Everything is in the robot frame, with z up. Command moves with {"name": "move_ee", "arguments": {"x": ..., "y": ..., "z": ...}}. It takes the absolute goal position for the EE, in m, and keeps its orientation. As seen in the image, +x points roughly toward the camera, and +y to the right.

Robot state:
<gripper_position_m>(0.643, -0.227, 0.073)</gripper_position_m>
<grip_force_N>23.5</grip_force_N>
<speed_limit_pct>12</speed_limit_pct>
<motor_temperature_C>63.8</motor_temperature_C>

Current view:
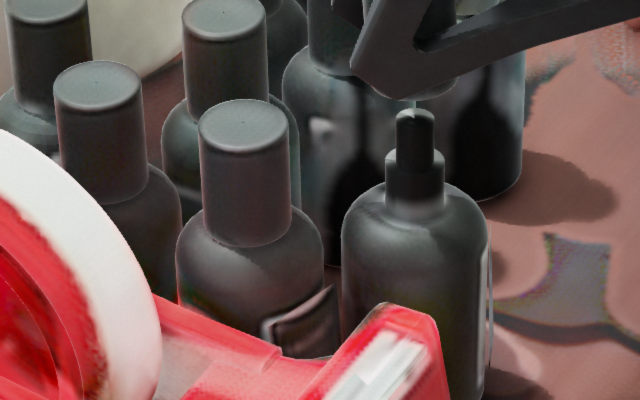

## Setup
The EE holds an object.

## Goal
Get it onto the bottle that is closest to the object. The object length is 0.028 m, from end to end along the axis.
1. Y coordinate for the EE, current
-0.227 m

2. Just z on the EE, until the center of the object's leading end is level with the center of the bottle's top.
{"name": "move_ee", "arguments": {"x": 0.643, "y": -0.227, "z": 0.061}}
